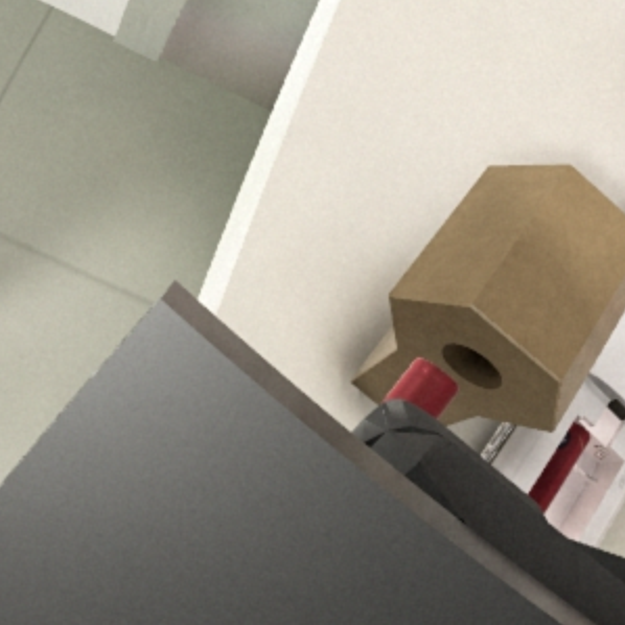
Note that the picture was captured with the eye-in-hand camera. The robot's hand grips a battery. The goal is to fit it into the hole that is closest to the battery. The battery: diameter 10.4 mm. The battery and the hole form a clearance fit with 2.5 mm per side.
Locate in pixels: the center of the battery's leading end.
(439, 371)
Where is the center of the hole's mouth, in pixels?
(471, 366)
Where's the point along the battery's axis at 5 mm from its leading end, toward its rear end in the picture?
(423, 392)
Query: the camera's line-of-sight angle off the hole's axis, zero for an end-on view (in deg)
65
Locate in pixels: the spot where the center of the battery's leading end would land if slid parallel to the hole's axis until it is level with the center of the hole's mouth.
(481, 312)
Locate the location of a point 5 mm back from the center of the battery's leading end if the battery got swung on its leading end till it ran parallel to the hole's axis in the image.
(425, 391)
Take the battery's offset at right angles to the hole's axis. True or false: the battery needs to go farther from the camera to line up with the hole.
True
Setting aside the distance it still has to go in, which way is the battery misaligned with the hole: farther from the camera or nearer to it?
Nearer
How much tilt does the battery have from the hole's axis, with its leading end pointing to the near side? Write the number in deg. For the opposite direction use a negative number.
13
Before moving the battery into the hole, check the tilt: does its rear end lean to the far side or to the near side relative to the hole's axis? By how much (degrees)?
13° to the far side
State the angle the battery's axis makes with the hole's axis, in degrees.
13
